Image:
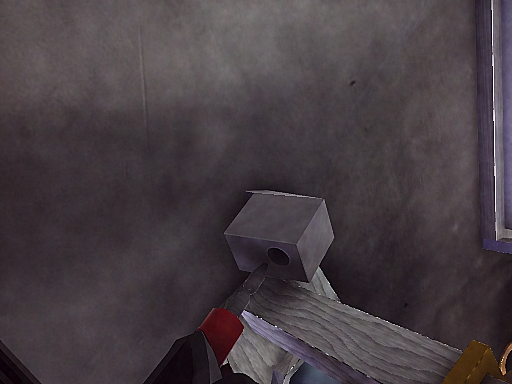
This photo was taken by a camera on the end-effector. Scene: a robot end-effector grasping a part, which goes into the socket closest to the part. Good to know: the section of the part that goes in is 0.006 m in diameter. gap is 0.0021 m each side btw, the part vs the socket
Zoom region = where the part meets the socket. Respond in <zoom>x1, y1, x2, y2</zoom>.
<zoom>210, 240, 310, 340</zoom>
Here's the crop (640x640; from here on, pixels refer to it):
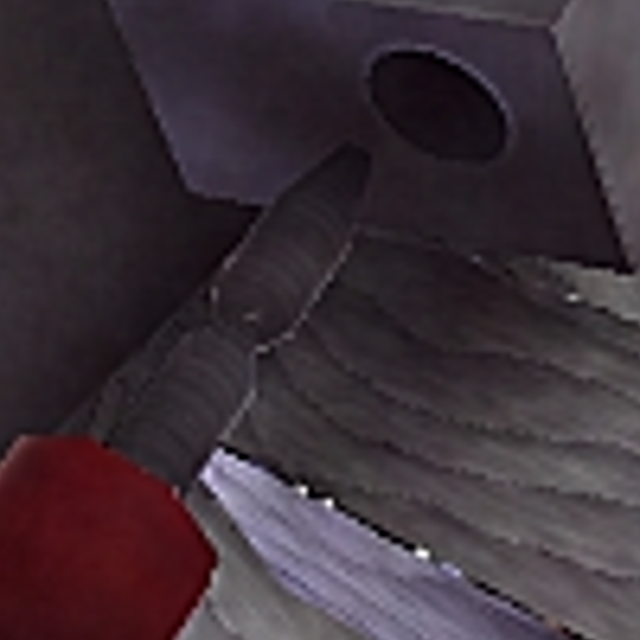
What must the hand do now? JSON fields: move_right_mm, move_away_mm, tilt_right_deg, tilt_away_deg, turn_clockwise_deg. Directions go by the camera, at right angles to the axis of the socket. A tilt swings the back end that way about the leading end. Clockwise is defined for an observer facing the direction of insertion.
{"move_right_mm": 2.8, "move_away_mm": -7.8, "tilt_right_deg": 1, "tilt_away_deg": 2, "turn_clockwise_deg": 0}
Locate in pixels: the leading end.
(357, 155)
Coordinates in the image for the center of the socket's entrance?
(437, 107)
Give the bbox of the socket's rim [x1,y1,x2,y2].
[367, 49, 508, 163]
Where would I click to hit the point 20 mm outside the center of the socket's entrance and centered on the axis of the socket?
(295, 333)
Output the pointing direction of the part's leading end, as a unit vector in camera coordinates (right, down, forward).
[0.47, -0.58, 0.67]
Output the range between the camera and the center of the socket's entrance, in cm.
21.3 cm
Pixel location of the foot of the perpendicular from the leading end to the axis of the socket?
(428, 120)
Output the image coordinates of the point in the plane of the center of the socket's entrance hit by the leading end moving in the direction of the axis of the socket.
(365, 141)
